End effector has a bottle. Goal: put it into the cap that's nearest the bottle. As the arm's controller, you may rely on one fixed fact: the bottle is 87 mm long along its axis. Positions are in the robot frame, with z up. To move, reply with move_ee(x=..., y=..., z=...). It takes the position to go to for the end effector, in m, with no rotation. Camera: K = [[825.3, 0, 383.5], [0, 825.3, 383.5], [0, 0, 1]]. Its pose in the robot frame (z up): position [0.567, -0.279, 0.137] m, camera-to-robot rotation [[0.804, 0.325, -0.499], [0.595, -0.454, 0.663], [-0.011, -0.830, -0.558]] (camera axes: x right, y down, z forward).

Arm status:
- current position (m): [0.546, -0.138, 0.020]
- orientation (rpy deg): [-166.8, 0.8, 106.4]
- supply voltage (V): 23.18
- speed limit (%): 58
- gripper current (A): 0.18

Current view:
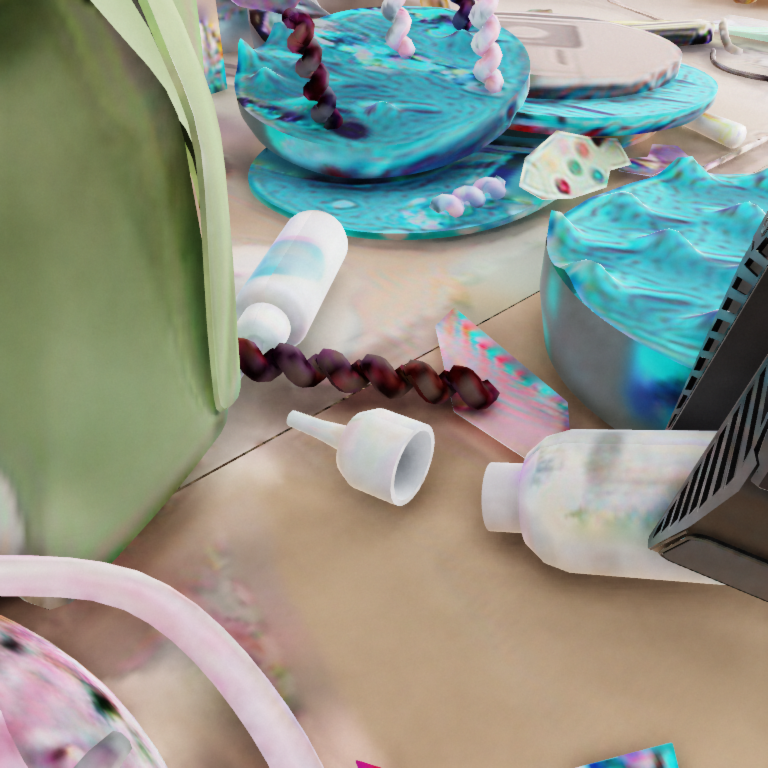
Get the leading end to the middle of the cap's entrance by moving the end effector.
move_ee(x=0.529, y=-0.145, z=0.025)
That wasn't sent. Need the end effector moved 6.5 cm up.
move_ee(x=0.546, y=-0.138, z=0.085)
